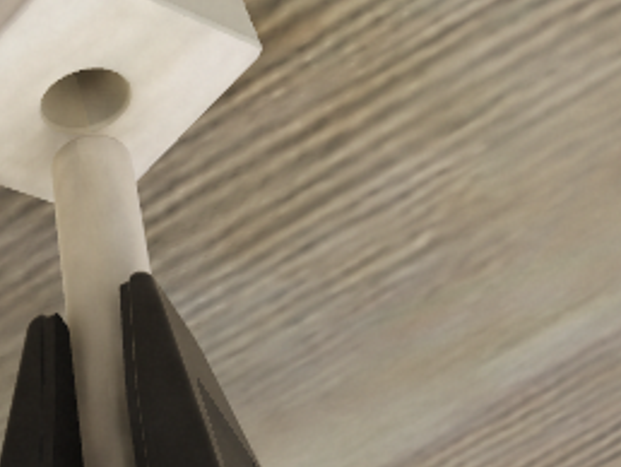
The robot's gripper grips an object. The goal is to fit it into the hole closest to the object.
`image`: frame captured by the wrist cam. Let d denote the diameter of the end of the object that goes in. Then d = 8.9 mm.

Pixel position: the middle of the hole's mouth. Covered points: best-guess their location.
(86, 103)

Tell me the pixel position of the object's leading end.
(90, 161)

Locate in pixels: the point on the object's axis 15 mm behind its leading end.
(107, 272)

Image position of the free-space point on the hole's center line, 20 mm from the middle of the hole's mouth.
(128, 256)

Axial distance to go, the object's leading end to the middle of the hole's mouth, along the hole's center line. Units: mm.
3 mm

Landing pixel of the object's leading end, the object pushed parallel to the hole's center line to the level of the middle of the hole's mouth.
(84, 136)

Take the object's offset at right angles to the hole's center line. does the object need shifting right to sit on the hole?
yes

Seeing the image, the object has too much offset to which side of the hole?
The left

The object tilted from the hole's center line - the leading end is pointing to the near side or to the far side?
far side

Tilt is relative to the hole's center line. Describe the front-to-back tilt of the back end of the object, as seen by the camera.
Leaning toward the camera

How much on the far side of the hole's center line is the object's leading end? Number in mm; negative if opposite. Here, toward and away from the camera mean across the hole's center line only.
5

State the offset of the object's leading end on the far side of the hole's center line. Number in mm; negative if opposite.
5
